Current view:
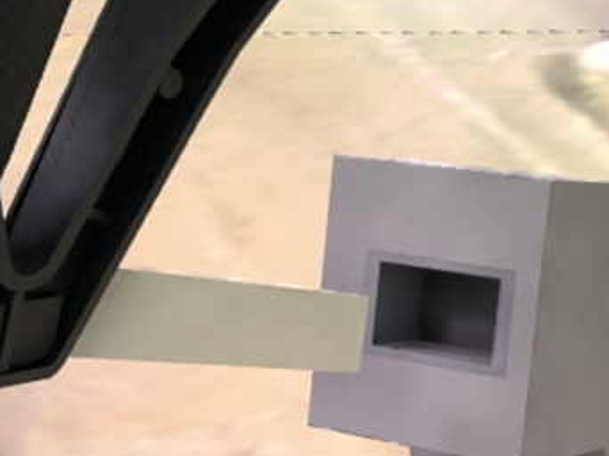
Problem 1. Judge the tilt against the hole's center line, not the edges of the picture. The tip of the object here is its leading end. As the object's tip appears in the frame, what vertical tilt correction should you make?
Tip tilted up
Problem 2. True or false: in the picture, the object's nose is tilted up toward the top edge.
False
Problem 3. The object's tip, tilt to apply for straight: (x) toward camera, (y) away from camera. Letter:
y
